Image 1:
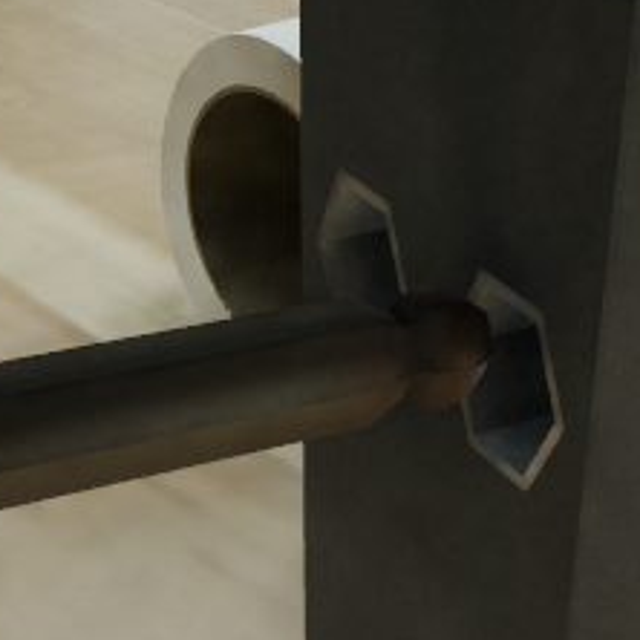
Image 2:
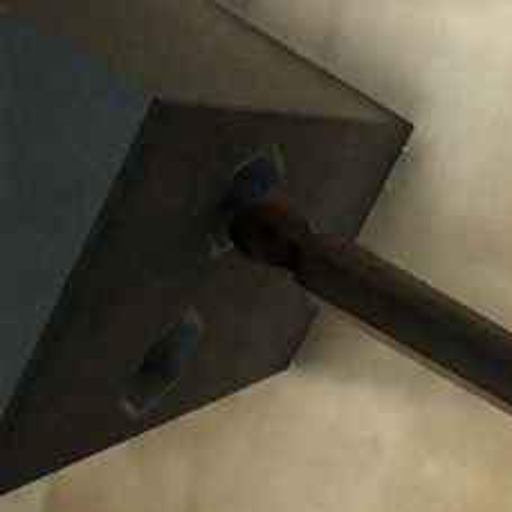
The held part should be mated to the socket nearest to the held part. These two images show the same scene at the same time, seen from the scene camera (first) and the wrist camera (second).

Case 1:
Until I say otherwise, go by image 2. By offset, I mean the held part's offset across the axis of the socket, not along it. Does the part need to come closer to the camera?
No.
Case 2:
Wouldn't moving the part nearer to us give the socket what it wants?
No
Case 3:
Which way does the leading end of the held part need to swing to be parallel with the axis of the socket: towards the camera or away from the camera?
Towards
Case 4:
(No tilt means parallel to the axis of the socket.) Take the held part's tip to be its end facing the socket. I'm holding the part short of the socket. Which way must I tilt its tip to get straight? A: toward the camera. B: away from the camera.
A
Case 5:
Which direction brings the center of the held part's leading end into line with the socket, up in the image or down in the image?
Up
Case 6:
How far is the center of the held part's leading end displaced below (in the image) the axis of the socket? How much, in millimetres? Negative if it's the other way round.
+2.4
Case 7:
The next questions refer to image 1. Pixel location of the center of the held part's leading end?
[474, 338]
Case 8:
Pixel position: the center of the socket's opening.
[503, 382]
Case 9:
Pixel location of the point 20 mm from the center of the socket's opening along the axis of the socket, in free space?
[286, 442]
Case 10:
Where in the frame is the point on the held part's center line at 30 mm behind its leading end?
[132, 408]
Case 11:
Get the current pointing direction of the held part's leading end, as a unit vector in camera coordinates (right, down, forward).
[0.86, -0.25, 0.46]
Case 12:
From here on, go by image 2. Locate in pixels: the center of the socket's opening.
[245, 199]
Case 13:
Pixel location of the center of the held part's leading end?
[243, 221]
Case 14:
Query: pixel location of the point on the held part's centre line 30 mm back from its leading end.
[469, 352]
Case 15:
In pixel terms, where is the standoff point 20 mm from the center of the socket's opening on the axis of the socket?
[396, 287]
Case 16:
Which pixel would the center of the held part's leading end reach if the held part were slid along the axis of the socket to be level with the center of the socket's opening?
[227, 212]
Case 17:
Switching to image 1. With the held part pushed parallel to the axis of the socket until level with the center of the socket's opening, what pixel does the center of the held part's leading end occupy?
[495, 332]
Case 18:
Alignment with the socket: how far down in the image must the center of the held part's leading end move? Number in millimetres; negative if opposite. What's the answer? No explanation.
+4.0
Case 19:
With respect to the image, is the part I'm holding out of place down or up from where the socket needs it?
up
